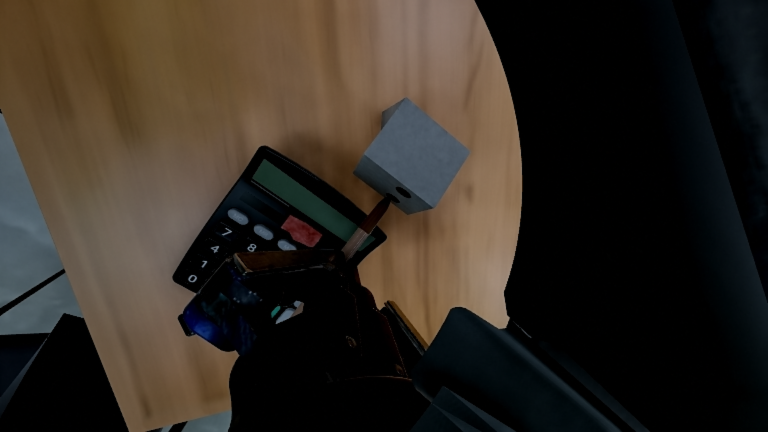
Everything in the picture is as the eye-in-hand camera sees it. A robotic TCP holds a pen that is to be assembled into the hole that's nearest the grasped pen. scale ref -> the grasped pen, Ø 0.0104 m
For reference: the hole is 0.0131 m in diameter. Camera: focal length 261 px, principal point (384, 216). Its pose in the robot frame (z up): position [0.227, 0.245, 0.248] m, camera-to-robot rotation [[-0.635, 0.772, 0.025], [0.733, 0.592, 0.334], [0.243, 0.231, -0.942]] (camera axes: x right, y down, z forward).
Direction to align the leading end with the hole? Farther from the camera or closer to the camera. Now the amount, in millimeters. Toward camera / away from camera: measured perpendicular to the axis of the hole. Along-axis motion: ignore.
Hard to tell from this view: somewhere between 3 mm closer and 9 mm farther. A closer look or another angle would help.
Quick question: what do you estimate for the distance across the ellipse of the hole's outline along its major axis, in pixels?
16 px
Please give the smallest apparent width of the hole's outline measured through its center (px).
5 px
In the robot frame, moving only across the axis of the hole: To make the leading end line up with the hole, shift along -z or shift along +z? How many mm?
-z, 2 mm
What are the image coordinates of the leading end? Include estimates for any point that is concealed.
(390, 196)
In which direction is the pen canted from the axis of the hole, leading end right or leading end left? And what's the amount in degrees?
right, 2°
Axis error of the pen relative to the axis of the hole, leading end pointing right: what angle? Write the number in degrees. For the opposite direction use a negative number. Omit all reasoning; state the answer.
+2
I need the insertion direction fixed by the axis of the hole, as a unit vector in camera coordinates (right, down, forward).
[0.55, -0.81, 0.22]
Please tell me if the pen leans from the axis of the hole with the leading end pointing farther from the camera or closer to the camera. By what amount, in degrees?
closer, 4°
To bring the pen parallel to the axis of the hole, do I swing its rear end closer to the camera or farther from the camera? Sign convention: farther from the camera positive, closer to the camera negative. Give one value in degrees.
-4
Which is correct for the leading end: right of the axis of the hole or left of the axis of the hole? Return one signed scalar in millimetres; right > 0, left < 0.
-2
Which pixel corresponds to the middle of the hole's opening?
(392, 198)
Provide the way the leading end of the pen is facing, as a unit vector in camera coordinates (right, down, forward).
[0.60, -0.79, 0.16]
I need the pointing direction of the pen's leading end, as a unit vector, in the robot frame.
[-0.98, 0.02, -0.18]
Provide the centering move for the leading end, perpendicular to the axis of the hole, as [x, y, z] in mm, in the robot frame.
[0.4, 3.2, -1.7]
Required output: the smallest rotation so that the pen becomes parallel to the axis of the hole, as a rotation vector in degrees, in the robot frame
[0, -4, 1]
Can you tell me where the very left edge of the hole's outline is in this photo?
(386, 193)
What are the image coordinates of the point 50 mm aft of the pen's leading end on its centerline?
(350, 247)
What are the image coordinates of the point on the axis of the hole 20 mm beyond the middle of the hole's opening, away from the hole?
(378, 218)
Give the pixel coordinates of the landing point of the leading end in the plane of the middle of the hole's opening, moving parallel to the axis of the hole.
(390, 195)
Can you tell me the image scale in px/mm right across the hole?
1.3
